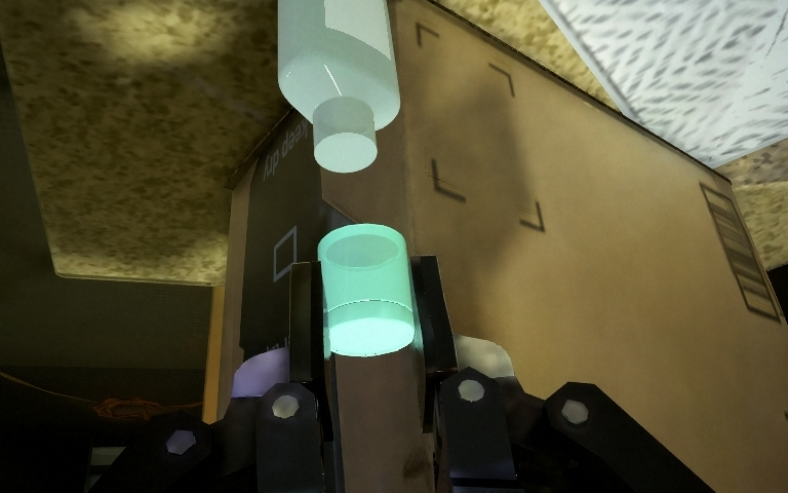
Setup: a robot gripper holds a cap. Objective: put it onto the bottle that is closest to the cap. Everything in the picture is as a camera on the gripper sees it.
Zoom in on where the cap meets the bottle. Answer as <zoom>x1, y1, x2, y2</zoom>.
<zoom>170, 0, 540, 370</zoom>
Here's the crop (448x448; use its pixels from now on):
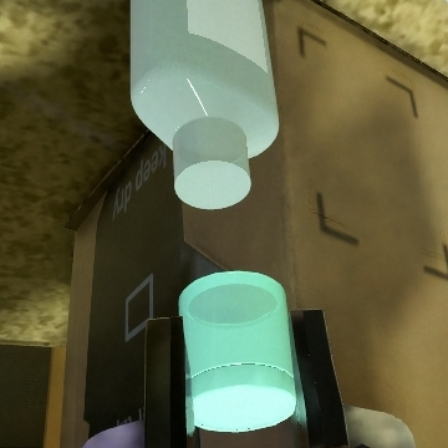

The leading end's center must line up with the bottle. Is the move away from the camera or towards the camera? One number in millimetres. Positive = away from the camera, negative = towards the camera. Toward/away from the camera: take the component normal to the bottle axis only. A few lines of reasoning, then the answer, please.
Leading end at [232, 299], bottle at [212, 186]
Gap along the axis ≈ 30.4 mm
Pushed straight on, it lands at [223, 186]
Its miss has a component of 1.0 px away from the camera
Scale that way ≈ 2.76 px/mm
Offset = 1.0 / 2.76 = 0.4 mm
So: -0.4

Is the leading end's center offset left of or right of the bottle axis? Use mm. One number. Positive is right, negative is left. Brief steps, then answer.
Leading end at [232, 299], bottle at [212, 186]
Gap along the axis ≈ 30.4 mm
Pushed straight on, it lands at [223, 186]
Its miss has a component of 10.2 px right
Scale that way ≈ 4.35 px/mm
Offset = 10.2 / 4.35 = 2.3 mm
So: 2.3

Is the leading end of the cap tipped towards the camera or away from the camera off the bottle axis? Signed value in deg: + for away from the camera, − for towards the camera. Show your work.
Leading end at [232, 299]
20 mm back along its center line: [238, 385]
If it were straight, that would be at [239, 385]
The difference has a component of 0.2 px towards the camera
At about 2.1 px/mm, that's 0.2 / 2.1 = 0.1 mm
Its back end leans asin(0.1 / 20) = 0° that way
So: 0

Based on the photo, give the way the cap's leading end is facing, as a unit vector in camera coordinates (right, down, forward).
[-0.09, -0.85, 0.51]
